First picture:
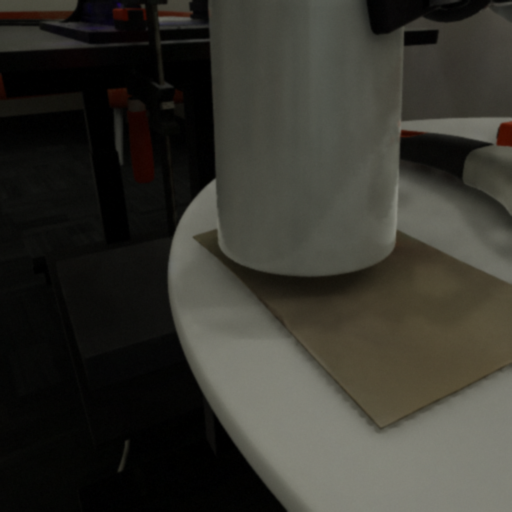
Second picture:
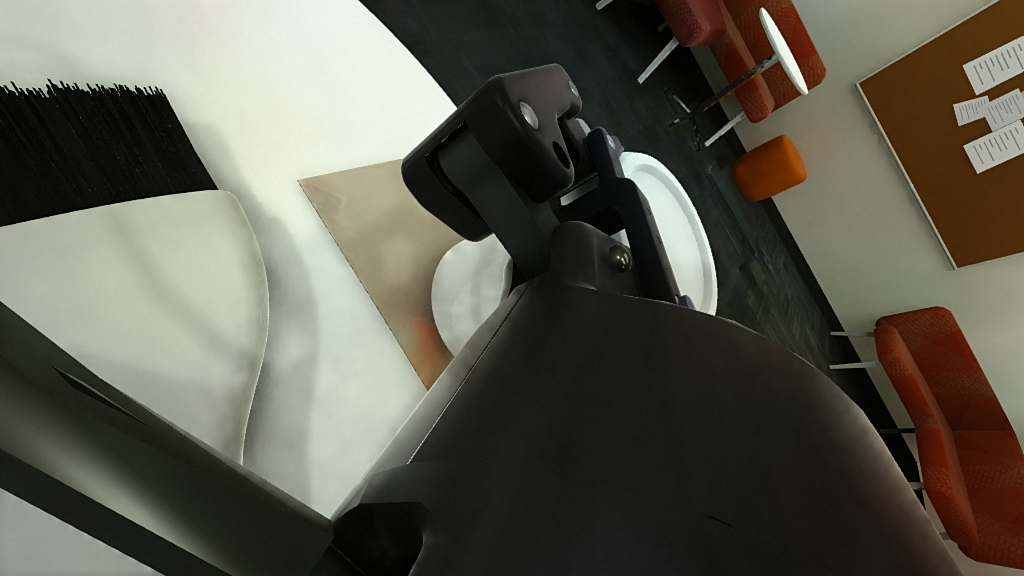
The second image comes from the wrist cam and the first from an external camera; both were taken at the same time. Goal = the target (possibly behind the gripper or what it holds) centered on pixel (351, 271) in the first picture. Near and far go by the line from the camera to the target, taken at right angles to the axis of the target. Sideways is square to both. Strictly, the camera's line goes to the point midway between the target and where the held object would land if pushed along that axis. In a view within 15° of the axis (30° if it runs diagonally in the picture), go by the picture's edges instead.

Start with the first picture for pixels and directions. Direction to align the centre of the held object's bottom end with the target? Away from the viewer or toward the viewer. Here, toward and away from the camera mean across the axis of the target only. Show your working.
The first picture: leading end at (304, 239), target at (351, 271)
The second picture: leading end at (494, 306), target at (456, 274)
Let g be the gap along the axis, d the offset away from the first picture's camera, and s the offset to the right in the first picture
s ≈ -24.7 mm
In the first picture it looks 14.7 mm out along the axis: 0.88 g + 0.48 d + 0.03 s = 14.7
In the second picture it looks 8.4 mm out along the axis: 0.6 g - 0.55 d - 0.58 s = 8.4
Solving: g = 7.3 mm, d = 18.8 mm
Final answer: Toward
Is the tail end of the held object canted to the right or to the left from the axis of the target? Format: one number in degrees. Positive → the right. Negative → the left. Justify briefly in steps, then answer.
Leading end at (304, 239)
50 mm back along its center line: (305, 143)
If it were straight, that would be at (307, 144)
The difference has a component of 2.9 px to the left
At about 2.09 px/mm, that's 2.9 / 2.09 = 1.4 mm
Its tail end leans asin(1.4 / 50) = 2° that way, so its leading end points to the right
Final answer: -2
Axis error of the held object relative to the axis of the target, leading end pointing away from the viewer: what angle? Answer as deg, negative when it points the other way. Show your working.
Leading end at (304, 239)
50 mm back along its center line: (305, 143)
If it were straight, that would be at (307, 144)
The difference has a component of 1.3 px away from the viewer
At about 0.55 px/mm, that's 1.3 / 0.55 = 2.4 mm
Its tail end leans asin(2.4 / 50) = 3° that way, so its leading end points toward the viewer
Final answer: -3
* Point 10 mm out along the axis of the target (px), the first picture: (353, 253)
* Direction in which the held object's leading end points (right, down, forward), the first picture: [0.03, 0.91, 0.41]
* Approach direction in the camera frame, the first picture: [0.01, 0.89, 0.46]
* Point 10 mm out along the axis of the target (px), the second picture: (464, 269)
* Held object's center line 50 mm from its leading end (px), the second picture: (548, 286)
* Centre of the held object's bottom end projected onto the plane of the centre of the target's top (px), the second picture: (487, 309)
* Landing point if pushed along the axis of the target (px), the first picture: (304, 251)
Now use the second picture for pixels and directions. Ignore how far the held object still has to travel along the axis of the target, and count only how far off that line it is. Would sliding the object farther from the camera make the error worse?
Yes
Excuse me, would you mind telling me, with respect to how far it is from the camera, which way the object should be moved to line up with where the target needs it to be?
Nearer the camera
